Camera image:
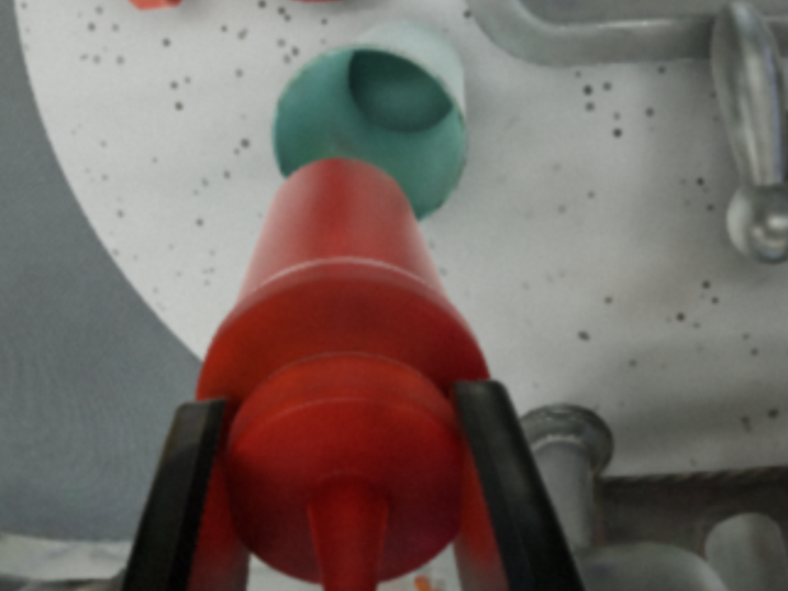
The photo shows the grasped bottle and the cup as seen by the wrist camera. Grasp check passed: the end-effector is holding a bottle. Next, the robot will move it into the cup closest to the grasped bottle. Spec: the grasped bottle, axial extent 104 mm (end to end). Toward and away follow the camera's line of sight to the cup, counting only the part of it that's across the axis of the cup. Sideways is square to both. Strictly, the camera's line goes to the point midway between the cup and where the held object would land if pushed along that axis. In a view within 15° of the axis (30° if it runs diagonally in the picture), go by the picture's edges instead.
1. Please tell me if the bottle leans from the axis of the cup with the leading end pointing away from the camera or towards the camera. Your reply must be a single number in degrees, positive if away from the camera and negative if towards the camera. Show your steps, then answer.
Leading end at (339, 227)
50 mm back along its center line: (342, 333)
If it were straight, that would be at (273, 360)
The difference has a component of 50.5 px towards the camera
At about 5.21 px/mm, that's 50.5 / 5.21 = 9.7 mm
Its back end leans asin(9.7 / 50) = 11° that way, so its leading end points away from the camera
So: 11
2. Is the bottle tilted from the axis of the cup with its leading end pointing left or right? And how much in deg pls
Left, 8°
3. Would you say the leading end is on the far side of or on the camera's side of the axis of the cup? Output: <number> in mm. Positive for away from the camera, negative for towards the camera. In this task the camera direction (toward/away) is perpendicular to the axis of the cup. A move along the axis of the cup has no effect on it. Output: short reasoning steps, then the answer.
Leading end at (339, 227), cup at (367, 142)
Gap along the axis ≈ 29.0 mm
Pushed straight in, it lands at (364, 178)
Its miss has a component of 32.6 px away from the camera
Scale that way ≈ 3.79 px/mm
Offset = 32.6 / 3.79 = 8.6 mm
So: 8.6
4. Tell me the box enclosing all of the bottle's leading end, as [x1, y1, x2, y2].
[267, 156, 412, 294]
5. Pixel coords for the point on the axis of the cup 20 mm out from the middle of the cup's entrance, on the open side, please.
(350, 171)
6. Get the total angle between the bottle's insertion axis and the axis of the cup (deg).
14°
